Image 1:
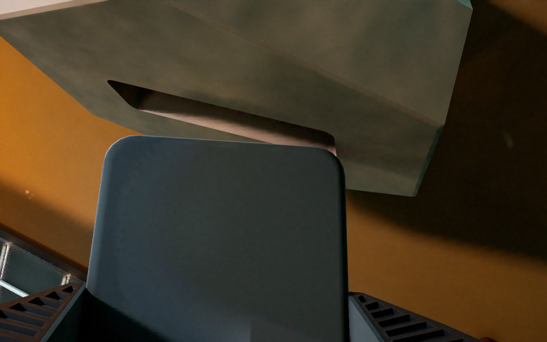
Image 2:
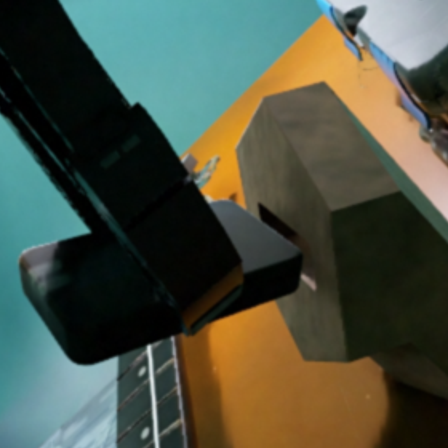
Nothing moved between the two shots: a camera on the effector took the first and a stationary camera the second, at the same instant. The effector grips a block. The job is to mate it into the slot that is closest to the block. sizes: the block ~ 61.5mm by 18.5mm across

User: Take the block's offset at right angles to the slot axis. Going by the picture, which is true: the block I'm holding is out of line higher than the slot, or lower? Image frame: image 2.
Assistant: higher
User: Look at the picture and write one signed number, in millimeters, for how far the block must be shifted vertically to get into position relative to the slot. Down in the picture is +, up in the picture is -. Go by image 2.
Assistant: +3.6 mm
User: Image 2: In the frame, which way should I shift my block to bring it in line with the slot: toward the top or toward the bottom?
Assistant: bottom
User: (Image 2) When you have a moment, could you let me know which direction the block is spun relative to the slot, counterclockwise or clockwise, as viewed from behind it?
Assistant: Clockwise
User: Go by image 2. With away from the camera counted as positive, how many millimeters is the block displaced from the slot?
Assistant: -8.4 mm
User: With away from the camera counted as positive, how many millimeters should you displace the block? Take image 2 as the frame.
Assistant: 8.4 mm
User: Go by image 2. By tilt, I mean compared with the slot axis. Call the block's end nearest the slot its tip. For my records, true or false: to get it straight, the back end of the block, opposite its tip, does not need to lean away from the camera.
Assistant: False
